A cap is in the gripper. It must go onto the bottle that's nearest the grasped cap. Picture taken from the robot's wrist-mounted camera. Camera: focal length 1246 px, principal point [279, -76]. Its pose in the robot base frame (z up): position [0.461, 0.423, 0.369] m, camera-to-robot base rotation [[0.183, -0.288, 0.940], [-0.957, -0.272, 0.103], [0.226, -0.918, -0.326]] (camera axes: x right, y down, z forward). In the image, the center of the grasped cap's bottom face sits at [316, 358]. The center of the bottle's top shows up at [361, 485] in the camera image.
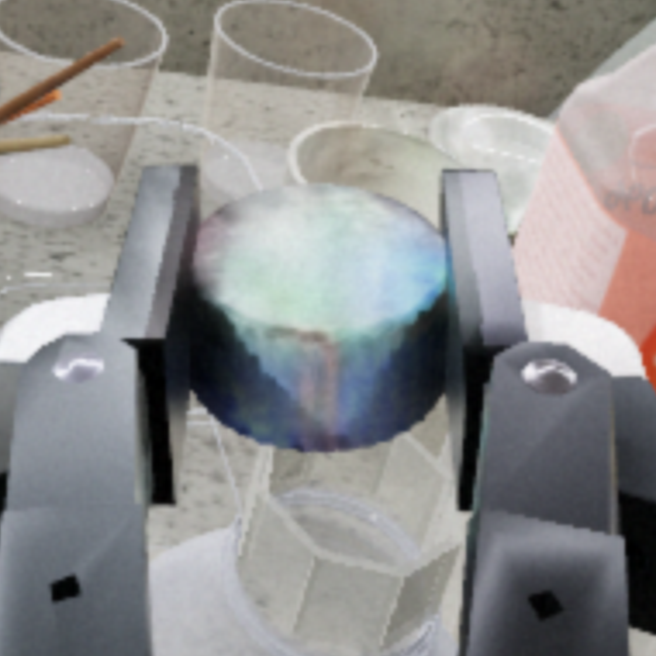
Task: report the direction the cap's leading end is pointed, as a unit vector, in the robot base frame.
[0.03, -0.22, -0.98]
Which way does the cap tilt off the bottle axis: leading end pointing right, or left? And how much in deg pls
Right, 13°
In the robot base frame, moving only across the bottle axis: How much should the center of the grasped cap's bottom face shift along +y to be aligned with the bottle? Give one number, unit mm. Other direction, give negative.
-10.0
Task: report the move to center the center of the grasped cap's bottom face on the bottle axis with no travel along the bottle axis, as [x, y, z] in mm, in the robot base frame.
[-1.3, -10.0, 0.0]
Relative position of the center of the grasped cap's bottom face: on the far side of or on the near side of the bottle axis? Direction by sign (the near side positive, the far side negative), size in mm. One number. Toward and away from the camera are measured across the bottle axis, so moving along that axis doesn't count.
-0.7
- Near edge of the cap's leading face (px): [284, 452]
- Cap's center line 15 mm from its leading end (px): [318, 257]
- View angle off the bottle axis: 49°
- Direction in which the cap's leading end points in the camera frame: [-0.01, 0.95, 0.32]
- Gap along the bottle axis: 15.4 mm
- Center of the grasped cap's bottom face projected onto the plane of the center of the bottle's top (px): [288, 453]
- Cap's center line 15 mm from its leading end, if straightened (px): [345, 260]
